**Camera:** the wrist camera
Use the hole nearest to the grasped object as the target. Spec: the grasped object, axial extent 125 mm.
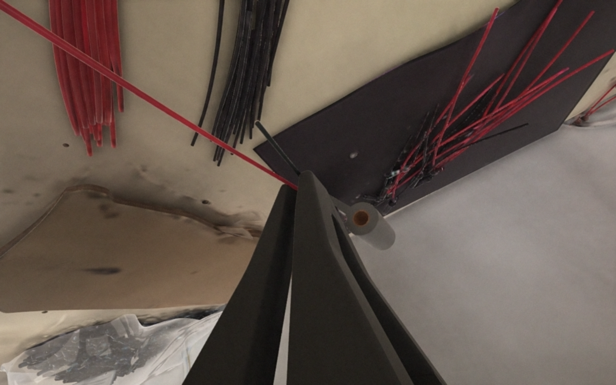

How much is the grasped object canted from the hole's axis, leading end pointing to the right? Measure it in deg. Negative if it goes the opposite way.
1

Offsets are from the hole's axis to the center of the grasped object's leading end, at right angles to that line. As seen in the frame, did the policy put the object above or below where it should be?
Below

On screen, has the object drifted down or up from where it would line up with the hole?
Down

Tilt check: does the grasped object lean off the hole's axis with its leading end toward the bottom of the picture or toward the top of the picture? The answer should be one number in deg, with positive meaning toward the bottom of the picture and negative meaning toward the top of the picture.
-1
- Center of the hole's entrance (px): [360, 218]
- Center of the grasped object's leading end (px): [343, 219]
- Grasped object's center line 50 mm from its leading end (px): [281, 177]
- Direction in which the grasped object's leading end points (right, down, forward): [0.49, 0.34, 0.80]
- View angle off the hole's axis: 24°
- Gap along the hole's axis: 11.2 mm
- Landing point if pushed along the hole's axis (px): [352, 225]
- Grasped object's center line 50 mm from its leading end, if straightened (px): [284, 174]
